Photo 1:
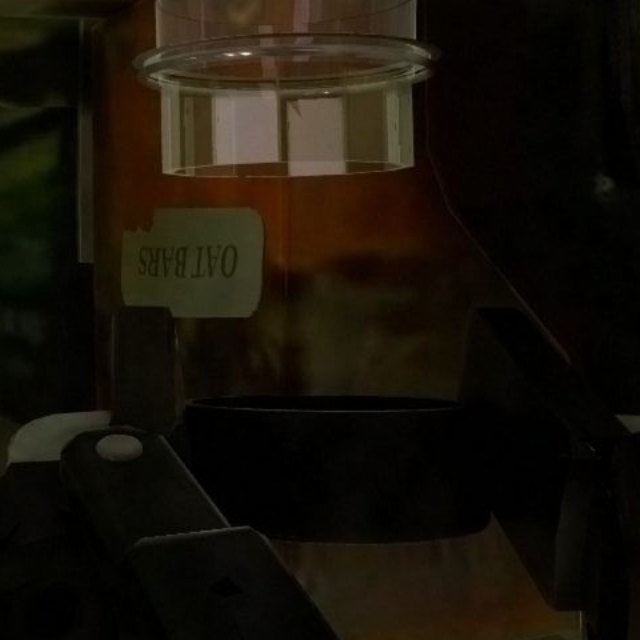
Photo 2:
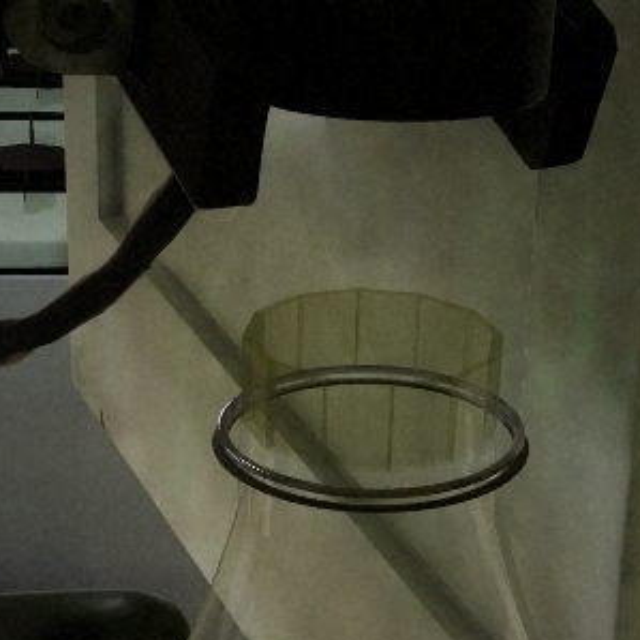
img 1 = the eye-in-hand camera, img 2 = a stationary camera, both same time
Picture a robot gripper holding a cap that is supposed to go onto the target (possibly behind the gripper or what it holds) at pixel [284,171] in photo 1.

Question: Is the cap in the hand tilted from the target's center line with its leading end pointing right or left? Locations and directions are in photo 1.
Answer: left
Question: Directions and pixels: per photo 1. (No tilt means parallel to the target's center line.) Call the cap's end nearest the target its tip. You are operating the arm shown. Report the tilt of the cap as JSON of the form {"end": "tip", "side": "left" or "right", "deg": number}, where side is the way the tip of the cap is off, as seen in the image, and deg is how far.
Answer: {"end": "tip", "side": "left", "deg": 2}
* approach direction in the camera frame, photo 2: [-0.07, 0.91, 0.42]
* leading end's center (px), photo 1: (324,400)
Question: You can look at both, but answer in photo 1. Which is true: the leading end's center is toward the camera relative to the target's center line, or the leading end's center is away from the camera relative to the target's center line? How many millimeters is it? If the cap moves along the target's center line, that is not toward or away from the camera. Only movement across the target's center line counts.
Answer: 3.9 mm toward
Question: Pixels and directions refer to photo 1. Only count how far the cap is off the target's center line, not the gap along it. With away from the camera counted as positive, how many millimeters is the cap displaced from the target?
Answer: -3.9 mm
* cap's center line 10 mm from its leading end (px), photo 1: (327,478)
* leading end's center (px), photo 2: (394,89)
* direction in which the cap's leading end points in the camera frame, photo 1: [-0.02, -0.99, 0.11]
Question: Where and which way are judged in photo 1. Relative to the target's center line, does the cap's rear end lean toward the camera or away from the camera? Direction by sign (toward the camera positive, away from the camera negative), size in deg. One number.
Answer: +3
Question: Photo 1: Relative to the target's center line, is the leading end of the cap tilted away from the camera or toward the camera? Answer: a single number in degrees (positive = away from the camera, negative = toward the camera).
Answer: +3
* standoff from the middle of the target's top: 30.2 mm
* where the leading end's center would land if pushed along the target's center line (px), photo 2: (387,316)
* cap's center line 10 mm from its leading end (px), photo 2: (395,8)
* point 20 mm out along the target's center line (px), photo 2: (378,183)
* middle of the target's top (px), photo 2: (374,333)
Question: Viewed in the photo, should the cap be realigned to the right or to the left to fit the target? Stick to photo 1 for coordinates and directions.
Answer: Left
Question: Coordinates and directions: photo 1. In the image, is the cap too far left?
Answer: No
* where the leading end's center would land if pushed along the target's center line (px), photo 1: (322,168)
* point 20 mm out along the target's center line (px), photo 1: (286,319)
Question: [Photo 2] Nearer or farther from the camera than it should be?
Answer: farther
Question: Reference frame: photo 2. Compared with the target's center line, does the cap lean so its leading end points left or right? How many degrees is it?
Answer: 1° right
